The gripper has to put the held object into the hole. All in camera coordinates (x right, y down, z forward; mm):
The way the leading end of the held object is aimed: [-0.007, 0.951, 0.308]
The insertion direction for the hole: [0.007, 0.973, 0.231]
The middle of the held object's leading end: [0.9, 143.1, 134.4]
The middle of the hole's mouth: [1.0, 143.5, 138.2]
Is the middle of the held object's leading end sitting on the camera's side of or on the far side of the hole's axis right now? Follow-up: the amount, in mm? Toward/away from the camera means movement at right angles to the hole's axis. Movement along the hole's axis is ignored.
3.6 mm to the camera's side
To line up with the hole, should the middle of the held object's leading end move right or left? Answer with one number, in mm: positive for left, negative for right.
-0.2
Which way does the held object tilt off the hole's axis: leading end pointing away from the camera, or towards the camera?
Away
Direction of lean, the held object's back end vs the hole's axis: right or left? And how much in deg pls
1° right
